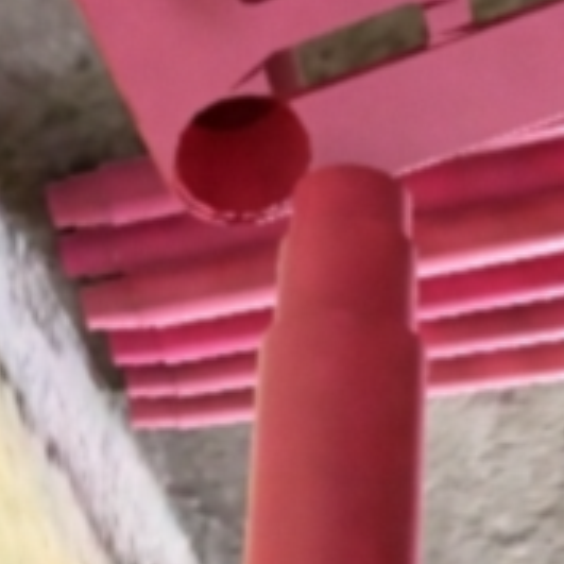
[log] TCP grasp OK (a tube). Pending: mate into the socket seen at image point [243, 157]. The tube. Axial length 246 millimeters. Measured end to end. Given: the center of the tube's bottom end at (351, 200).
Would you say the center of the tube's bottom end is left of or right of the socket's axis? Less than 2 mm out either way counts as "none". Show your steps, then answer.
Leading end at (351, 200), socket at (243, 157)
Gap along the axis ≈ 14.3 mm
Pushed straight in, it lands at (334, 140)
Its miss has a component of 92.3 px right
Scale that way ≈ 6.41 px/mm
Offset = 92.3 / 6.41 = 14.4 mm
Answer: right

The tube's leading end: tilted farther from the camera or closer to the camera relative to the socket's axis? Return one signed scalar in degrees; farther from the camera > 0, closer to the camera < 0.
-16

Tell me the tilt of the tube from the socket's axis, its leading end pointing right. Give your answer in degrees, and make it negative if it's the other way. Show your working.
Leading end at (351, 200)
50 mm back along its center line: (334, 517)
If it were straight, that would be at (424, 454)
The difference has a component of 101.8 px left
At about 7.36 px/mm, that's 101.8 / 7.36 = 13.8 mm
Its back end leans asin(13.8 / 50) = 16° that way, so its leading end points right
Answer: +16

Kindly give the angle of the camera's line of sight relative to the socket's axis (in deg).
37°

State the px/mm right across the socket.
6.4
